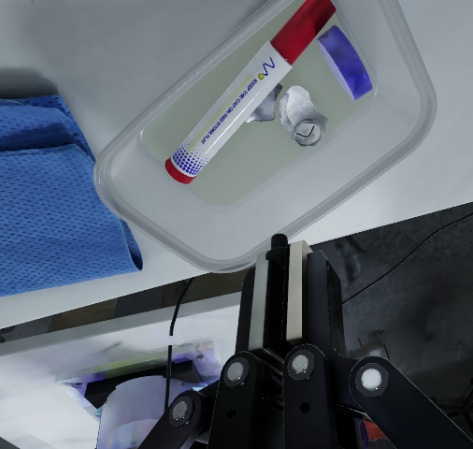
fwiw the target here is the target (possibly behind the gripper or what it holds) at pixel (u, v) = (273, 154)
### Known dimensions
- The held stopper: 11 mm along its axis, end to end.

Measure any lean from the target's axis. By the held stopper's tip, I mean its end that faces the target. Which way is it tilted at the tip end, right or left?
right

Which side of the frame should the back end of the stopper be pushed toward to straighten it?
Right

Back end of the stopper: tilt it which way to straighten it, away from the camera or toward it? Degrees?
Toward the camera, 11°

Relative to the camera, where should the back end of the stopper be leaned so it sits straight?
Toward the camera

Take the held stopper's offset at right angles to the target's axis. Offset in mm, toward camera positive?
6 mm

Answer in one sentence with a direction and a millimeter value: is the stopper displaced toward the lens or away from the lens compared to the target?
It is displaced 6 mm toward the lens.

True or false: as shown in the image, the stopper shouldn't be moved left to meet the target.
True

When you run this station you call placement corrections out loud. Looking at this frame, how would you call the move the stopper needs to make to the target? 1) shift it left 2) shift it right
2
